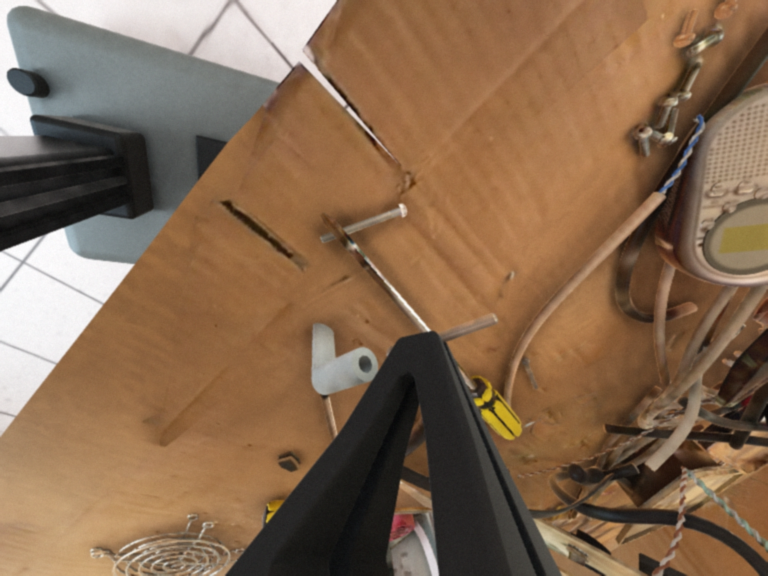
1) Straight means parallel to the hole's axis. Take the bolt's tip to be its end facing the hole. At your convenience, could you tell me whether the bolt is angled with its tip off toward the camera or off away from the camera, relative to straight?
Toward
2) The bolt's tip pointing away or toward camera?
toward
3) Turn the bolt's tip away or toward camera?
away
